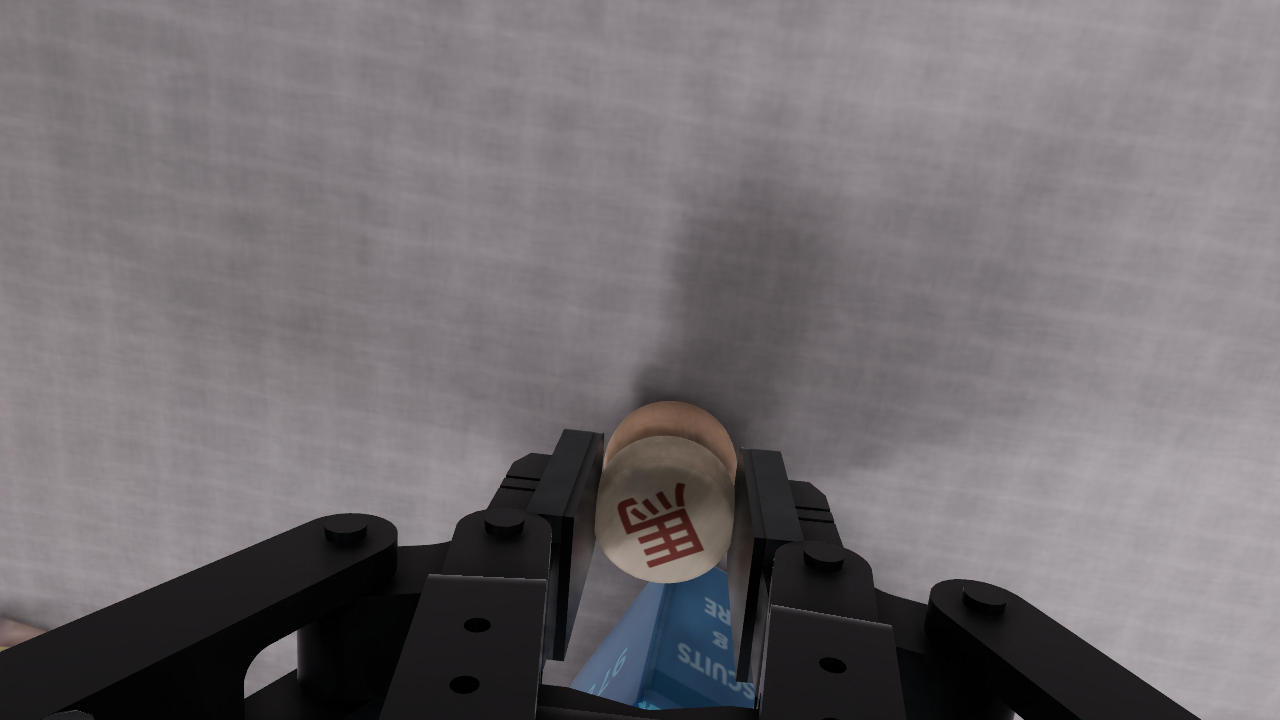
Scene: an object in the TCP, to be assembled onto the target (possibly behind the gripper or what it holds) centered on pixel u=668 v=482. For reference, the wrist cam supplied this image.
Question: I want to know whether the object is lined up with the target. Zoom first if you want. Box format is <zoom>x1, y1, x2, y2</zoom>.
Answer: <zoom>540, 360, 800, 620</zoom>
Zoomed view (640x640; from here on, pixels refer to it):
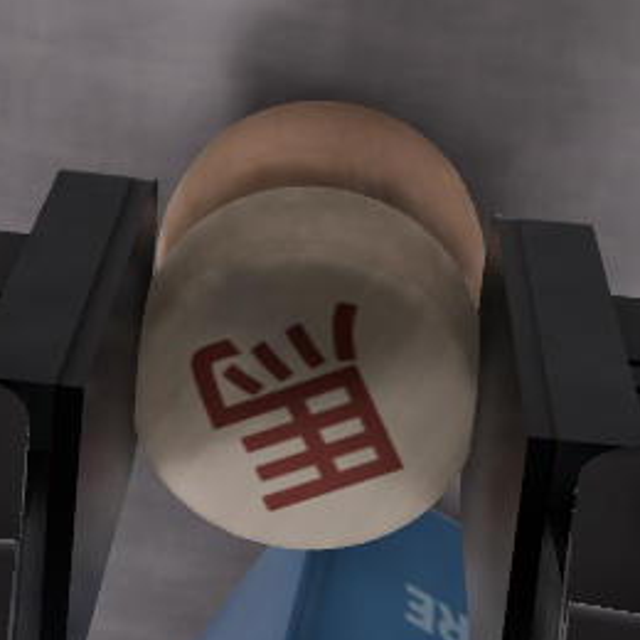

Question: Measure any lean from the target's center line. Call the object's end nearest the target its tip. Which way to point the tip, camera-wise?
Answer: Toward the camera.

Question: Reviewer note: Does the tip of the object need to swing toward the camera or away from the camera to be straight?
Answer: The tip needs to swing 2° toward the camera.
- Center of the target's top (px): (316, 302)
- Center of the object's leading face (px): (311, 330)
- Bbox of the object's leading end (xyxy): [145, 179, 479, 474]
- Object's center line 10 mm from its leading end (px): (303, 403)
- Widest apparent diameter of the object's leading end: 335 px
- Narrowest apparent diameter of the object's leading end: 292 px
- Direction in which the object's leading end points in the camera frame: [0.08, -0.36, 0.93]
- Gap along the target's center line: 5 mm
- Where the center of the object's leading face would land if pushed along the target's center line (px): (315, 296)
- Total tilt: 2 deg
